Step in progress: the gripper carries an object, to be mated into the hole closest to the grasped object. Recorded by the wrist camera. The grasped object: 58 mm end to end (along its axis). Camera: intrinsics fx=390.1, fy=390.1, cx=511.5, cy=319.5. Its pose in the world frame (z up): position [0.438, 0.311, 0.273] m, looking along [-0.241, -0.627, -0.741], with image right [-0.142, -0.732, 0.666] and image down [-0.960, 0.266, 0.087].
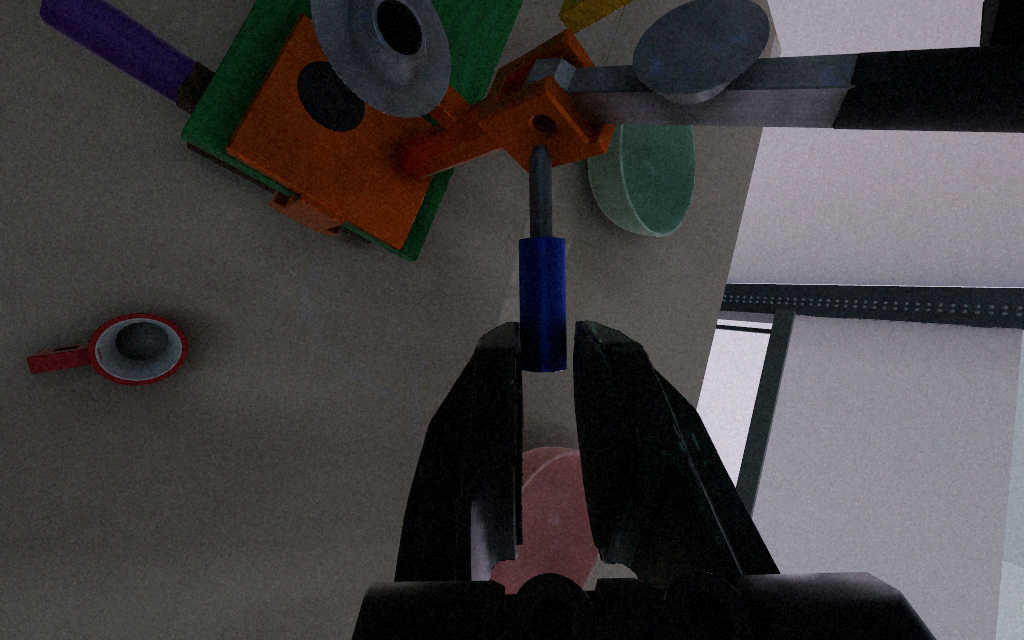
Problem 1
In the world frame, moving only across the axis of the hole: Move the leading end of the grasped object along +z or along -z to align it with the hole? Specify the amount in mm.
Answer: +z, 2.5 mm
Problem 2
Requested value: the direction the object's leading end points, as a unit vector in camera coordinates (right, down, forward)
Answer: [-0.02, -1.00, -0.04]
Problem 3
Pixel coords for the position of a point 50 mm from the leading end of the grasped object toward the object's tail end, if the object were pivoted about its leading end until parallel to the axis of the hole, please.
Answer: [471, 323]
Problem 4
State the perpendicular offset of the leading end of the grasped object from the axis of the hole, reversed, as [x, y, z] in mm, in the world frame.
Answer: [1.7, 2.3, 2.5]
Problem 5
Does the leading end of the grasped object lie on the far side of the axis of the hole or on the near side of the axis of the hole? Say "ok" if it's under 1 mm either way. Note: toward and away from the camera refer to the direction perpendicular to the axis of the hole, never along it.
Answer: Far side
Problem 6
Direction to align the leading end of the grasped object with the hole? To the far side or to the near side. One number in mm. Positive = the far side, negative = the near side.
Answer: -3.6
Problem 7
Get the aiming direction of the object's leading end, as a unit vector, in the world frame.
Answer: [0.97, -0.23, -0.07]
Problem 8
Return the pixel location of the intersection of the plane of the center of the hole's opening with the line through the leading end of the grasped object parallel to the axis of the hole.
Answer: [543, 136]
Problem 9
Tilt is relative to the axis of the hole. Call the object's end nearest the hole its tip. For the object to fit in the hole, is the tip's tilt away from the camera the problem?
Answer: No
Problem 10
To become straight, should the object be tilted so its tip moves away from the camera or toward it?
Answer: It should be tilted so its tip moves away from the camera.
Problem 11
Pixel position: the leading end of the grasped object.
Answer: [540, 146]
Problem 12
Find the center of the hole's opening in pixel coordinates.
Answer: [543, 126]
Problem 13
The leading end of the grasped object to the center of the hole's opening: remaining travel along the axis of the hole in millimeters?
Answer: 3.0 mm
